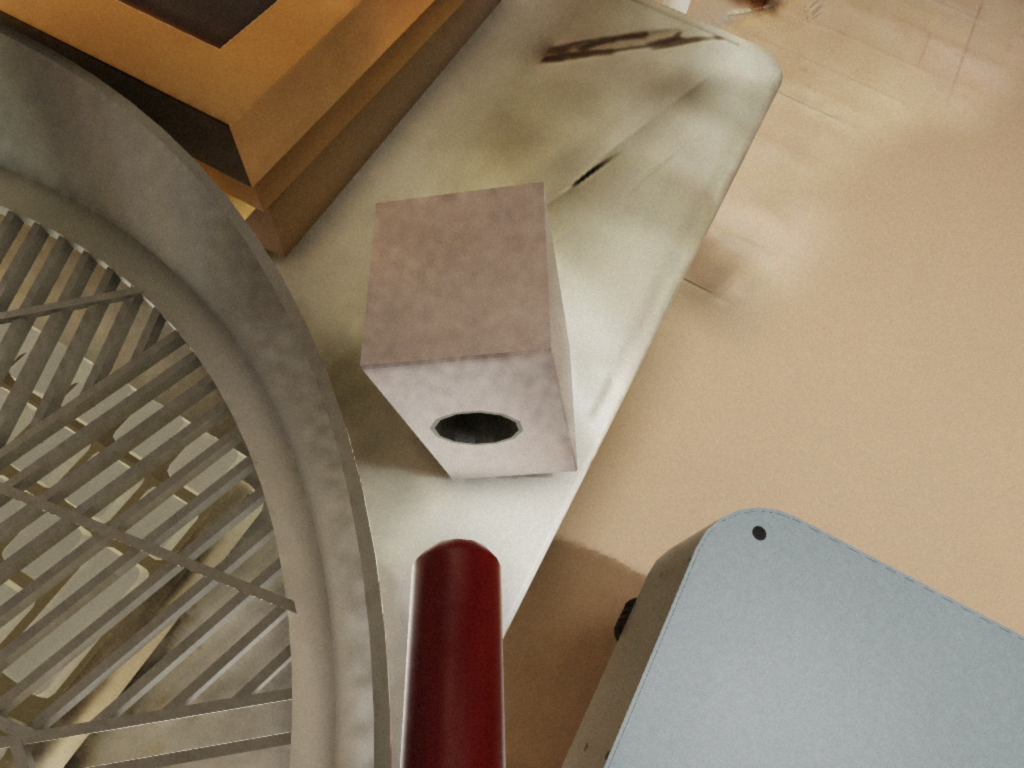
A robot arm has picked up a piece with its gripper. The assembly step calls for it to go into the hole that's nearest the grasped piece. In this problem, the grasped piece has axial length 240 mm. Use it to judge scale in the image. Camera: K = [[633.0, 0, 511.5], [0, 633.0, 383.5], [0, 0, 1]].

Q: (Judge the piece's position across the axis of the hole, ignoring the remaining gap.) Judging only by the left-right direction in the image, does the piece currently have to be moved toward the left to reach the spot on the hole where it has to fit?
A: No
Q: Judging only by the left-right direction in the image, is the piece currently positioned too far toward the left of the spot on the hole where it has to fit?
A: Yes
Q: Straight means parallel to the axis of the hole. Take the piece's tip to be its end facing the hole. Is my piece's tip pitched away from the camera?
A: Yes.
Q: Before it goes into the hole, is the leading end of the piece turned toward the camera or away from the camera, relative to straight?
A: away
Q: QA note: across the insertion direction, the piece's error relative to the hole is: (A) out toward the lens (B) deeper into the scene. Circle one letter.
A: B
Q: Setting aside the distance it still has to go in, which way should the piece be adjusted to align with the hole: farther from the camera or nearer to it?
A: Nearer
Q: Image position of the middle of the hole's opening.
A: (476,429)
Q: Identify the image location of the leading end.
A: (457,549)
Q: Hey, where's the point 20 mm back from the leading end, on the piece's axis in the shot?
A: (455,636)
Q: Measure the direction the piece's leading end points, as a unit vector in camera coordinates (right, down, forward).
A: [-0.03, -0.81, 0.58]
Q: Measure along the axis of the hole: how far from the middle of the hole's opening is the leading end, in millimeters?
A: 30.5 mm
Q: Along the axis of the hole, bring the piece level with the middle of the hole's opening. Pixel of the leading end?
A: (459,431)
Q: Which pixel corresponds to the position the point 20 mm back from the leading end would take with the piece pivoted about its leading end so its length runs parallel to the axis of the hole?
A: (455,639)
